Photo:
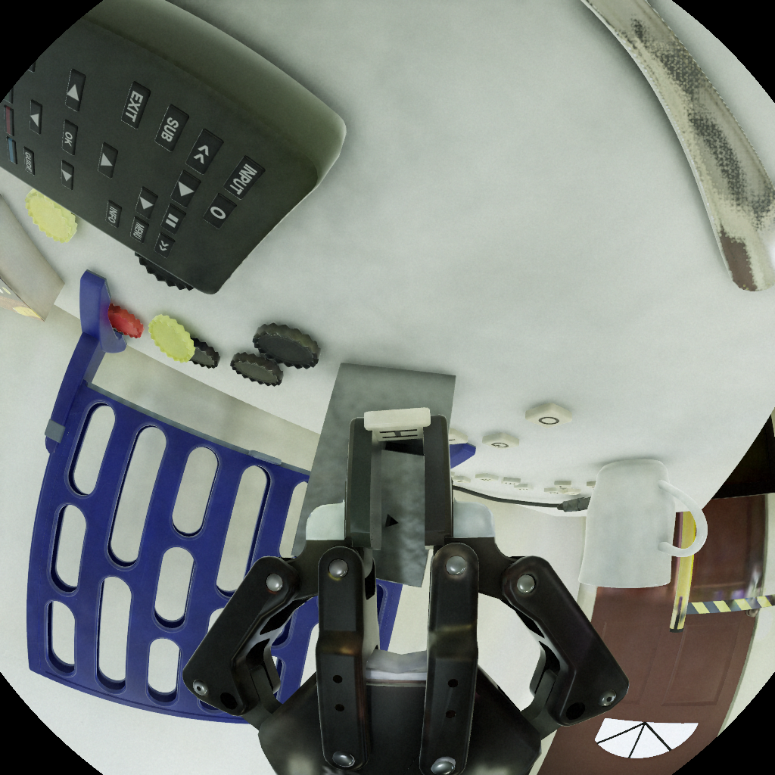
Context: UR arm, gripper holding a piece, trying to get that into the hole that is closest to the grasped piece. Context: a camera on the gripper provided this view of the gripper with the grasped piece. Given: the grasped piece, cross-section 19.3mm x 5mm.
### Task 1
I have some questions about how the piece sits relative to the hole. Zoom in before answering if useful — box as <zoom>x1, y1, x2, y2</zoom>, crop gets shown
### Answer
<zoom>350, 390, 460, 500</zoom>
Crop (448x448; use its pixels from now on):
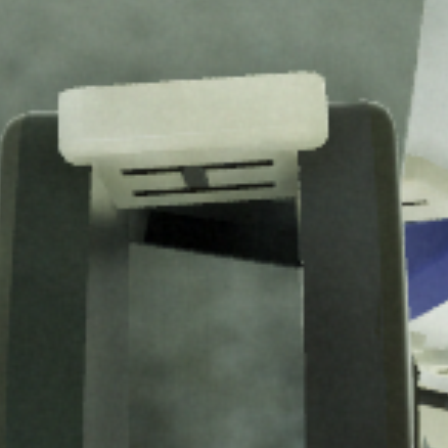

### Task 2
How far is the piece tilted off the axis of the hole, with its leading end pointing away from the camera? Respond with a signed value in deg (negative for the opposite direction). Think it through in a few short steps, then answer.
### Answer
If it were straight, the piece would be seen about 18° from end-on
It's seen about 14° from end-on
Its tail end leans 18 - 14 = 4° toward the camera, so its leading end points away from the camera
Final answer: 4

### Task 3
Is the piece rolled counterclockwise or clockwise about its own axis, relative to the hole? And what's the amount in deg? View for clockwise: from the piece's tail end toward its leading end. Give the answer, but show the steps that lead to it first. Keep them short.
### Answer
Across its leading end, its midline runs from (93, 184) to (321, 168)
Matched to the hole, that would run from (95, 158) to (320, 194)
So it's rolled about 13° counterclockwise
Final answer: counterclockwise, 13°

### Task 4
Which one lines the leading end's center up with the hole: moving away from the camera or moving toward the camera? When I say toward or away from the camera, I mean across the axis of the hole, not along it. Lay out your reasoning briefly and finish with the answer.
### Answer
Leading end at (206, 176), hole at (225, 224)
Gap along the axis ≈ 26.7 mm
Pushed straight in, it lands at (233, 252)
Its miss has a component of 29.5 px toward the camera
Scale that way ≈ 9.34 px/mm
Offset = 29.5 / 9.34 = 3.2 mm
Final answer: away
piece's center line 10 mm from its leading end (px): (198, 146)
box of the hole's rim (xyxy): [122, 180, 330, 269]
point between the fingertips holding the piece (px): (203, 157)
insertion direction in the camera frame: [0.14, 0.42, 0.90]
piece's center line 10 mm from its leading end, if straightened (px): (193, 138)
